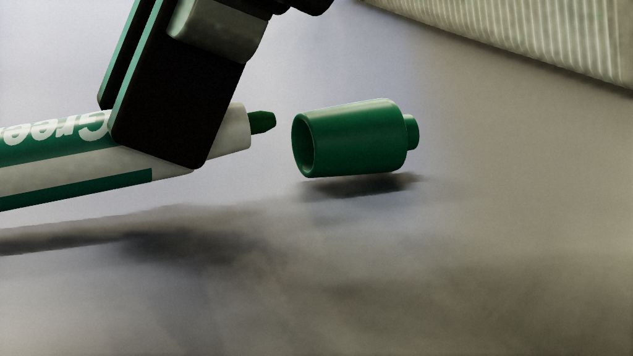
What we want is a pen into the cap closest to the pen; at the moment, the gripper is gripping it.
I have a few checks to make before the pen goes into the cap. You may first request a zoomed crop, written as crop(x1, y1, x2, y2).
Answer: crop(170, 0, 390, 220)
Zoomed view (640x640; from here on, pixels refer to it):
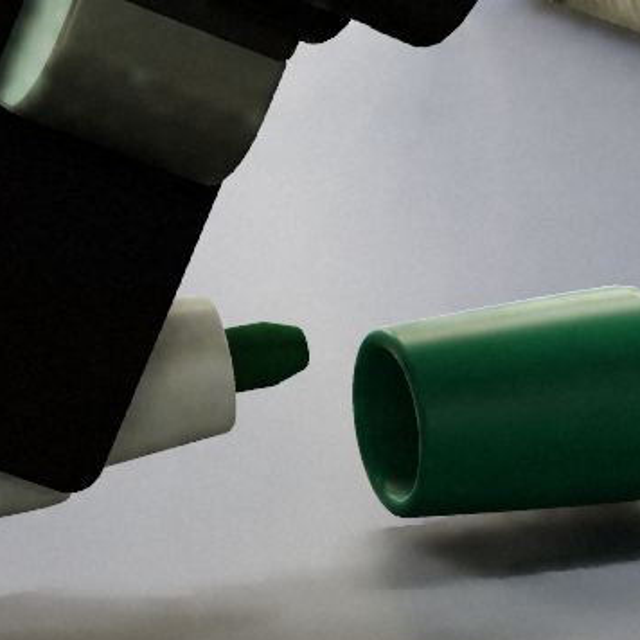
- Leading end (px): (305, 346)
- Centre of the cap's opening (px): (388, 423)
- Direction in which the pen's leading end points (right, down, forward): [0.95, -0.19, 0.23]
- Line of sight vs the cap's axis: 70°
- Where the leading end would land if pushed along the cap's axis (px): (403, 333)
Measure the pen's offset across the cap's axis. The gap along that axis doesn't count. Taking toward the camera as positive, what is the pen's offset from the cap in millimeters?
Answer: 6.5 mm
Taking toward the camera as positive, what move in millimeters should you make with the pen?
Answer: -6.5 mm
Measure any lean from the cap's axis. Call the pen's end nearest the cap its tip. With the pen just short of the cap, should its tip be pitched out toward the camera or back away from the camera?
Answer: Back away from the camera
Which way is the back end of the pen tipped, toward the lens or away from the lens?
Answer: Away from the lens
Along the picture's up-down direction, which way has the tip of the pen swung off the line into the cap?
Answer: Upward
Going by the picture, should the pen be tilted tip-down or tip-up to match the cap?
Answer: tip-down
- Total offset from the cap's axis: 9.6 mm
